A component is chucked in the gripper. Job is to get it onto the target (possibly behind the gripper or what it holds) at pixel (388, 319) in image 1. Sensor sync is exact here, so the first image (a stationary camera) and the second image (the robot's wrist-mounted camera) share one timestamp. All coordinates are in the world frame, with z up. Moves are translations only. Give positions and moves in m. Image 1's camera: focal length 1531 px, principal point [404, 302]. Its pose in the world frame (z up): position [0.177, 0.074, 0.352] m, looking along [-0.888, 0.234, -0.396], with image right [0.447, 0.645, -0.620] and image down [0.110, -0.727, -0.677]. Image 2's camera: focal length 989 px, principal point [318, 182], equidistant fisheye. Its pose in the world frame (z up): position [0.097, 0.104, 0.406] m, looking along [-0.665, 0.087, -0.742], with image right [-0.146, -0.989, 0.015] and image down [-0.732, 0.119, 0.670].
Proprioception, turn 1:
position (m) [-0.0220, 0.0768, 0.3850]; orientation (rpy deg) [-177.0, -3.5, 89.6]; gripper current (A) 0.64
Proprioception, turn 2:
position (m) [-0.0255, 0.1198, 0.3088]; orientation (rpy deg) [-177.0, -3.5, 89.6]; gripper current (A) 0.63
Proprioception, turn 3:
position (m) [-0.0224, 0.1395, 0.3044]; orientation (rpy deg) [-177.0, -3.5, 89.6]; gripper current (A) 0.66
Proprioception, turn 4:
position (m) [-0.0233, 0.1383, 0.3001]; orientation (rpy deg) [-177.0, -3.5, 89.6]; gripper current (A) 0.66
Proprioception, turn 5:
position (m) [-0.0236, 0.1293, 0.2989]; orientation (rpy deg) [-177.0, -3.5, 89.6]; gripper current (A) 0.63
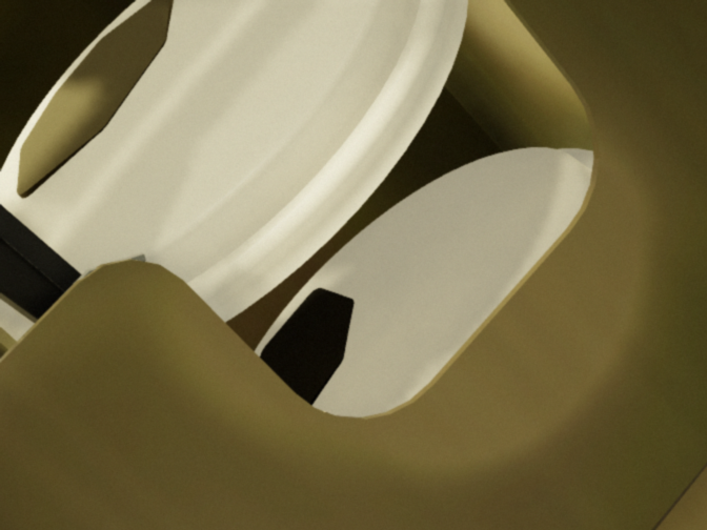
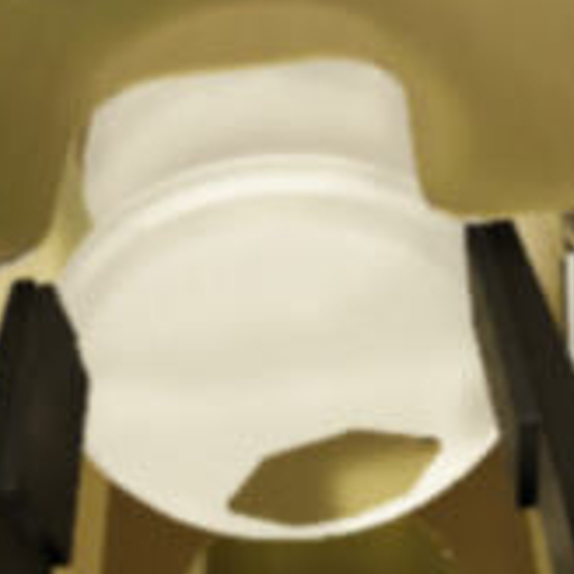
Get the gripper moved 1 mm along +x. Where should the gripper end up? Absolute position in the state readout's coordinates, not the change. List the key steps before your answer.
Now at [-0.0236, 0.1293, 0.2989]
Move by [0.0010, 0.0000, 0.0000]
x: -0.0236 + 0.0010 = -0.0226
y: 0.1293 + 0.0000 = 0.1293
z: 0.2989 + 0.0000 = 0.2989
Answer: [-0.0226, 0.1293, 0.2989]
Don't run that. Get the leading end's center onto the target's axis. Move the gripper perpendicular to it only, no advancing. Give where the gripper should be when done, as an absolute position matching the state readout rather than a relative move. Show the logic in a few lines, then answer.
Now at [-0.0236, 0.1293, 0.2989]
Move by [-0.0002, -0.0003, 0.0000]
x: -0.0236 - 0.0002 = -0.0238
y: 0.1293 - 0.0003 = 0.1290
z: 0.2989 + 0.0000 = 0.2989
Answer: [-0.0238, 0.1290, 0.2989]
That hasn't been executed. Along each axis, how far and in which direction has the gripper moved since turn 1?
[-0.0016, 0.0525, -0.0861]
